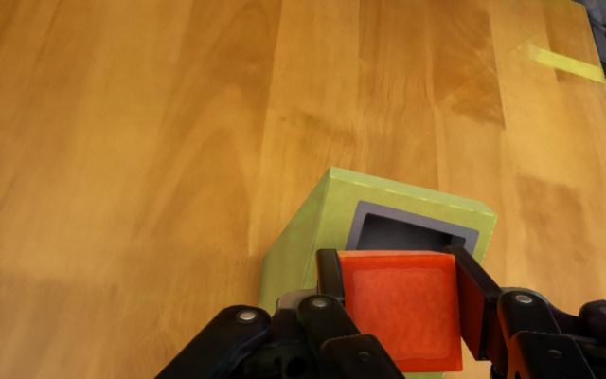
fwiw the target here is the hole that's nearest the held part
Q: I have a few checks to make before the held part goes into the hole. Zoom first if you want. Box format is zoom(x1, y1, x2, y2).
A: zoom(220, 49, 550, 379)
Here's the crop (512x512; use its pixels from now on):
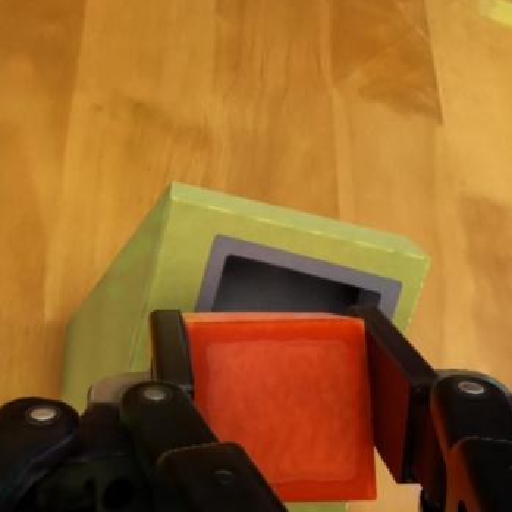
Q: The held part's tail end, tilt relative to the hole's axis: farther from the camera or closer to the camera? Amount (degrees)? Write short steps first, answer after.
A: Leading end at (254, 390)
20 mm back along its center line: (271, 403)
If it were straight, that would be at (263, 431)
The difference has a component of 23.5 px closer to the camera
At about 4.28 px/mm, that's 23.5 / 4.28 = 5.5 mm
Its tail end leans asin(5.5 / 20) = 16° that way, so its leading end points farther from the camera
Answer: Closer, 16°
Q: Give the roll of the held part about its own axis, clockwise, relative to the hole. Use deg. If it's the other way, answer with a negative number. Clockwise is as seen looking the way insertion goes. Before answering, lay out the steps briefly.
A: Across its leading end, its midline runs from (251, 311) to (257, 470)
Matched to the hole, that would run from (270, 313) to (237, 468)
So it's rolled about 15° counterclockwise
Answer: -15
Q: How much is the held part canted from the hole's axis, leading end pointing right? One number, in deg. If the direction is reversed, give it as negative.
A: -10
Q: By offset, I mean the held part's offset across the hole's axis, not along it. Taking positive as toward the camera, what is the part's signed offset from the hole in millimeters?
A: -1.7 mm
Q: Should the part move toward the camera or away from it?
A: toward
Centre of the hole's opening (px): (283, 346)
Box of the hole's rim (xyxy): [187, 253, 384, 435]
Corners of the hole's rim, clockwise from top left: (226, 253), (384, 291), (337, 435), (187, 399)
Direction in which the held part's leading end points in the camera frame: [-0.02, 0.09, 1.00]
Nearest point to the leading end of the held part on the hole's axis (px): (292, 373)
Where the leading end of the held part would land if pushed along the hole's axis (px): (248, 361)
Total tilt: 19°
